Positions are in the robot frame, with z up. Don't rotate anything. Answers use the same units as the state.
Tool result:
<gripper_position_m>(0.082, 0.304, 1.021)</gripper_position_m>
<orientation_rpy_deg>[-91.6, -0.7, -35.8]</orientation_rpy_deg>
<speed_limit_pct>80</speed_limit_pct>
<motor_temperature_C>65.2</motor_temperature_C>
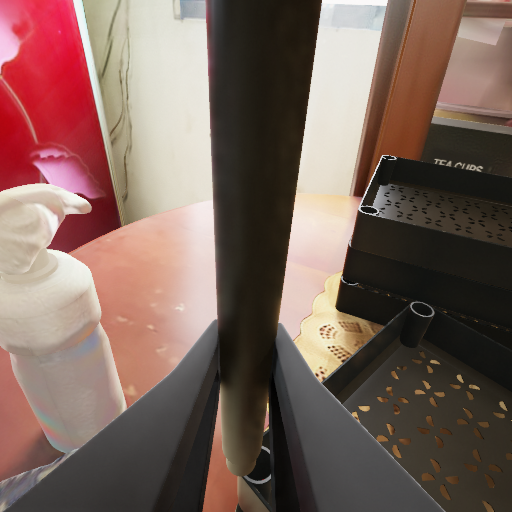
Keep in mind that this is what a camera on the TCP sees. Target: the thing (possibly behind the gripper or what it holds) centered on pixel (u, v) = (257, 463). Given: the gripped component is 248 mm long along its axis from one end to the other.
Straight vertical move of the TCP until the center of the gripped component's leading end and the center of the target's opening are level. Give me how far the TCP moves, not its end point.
(0.000, 0.000, -0.006)

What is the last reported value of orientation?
[-91.6, -0.7, -35.8]
